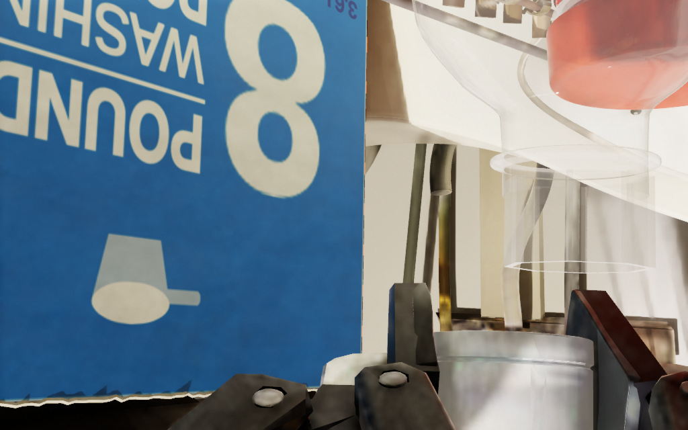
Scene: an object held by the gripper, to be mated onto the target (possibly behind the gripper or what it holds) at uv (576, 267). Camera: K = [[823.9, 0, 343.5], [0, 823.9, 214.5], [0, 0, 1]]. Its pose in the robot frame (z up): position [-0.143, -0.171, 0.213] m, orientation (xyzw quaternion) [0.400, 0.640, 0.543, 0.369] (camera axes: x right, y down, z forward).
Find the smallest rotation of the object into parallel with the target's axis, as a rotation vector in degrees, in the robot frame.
[-3, 4, 0]
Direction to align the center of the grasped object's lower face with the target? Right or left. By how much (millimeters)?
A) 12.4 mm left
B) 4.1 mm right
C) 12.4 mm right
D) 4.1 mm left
C
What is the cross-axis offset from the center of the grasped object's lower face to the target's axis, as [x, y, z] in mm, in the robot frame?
[-9.5, 8.3, 0.0]
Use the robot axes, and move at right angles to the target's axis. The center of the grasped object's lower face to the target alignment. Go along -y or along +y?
+y
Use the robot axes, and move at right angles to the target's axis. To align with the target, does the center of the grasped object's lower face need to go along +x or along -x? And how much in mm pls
-x, 9.5 mm
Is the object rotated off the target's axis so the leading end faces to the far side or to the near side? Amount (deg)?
Far side, 5 deg
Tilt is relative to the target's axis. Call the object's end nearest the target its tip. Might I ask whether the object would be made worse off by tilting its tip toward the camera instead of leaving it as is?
No
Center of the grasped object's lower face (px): [506, 338]
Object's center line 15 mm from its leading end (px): [506, 421]
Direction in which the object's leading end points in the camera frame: [0.05, -0.97, 0.22]
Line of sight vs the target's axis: 85 deg
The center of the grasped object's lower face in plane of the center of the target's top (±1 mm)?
No
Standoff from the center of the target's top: 13.2 mm
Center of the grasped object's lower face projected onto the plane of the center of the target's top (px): [507, 267]
